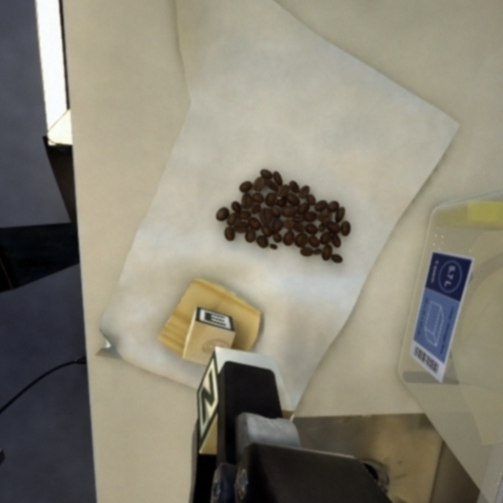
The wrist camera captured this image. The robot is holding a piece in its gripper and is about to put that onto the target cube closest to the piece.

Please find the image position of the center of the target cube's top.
(209, 346)

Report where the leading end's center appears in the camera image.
(234, 374)

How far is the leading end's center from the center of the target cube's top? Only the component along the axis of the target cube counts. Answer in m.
0.0552 m

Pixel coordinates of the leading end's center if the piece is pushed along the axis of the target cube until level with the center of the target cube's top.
(227, 328)

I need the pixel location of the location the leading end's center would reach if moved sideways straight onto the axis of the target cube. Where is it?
(209, 397)

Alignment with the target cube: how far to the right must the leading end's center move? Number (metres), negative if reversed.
-0.0131

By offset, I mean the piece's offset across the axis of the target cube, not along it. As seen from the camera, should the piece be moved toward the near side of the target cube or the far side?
far

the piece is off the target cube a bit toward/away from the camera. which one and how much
toward, 11.3 mm

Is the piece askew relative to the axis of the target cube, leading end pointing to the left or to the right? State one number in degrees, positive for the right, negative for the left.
-2

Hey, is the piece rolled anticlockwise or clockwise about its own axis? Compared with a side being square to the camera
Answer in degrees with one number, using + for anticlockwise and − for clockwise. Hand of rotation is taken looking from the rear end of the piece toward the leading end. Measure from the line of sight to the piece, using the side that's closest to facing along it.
-27

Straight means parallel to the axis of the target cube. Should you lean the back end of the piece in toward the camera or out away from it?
toward

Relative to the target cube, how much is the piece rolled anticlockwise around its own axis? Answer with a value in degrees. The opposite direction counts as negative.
0

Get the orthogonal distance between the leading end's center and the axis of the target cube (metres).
0.0173 m

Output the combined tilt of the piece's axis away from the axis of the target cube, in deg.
16 deg
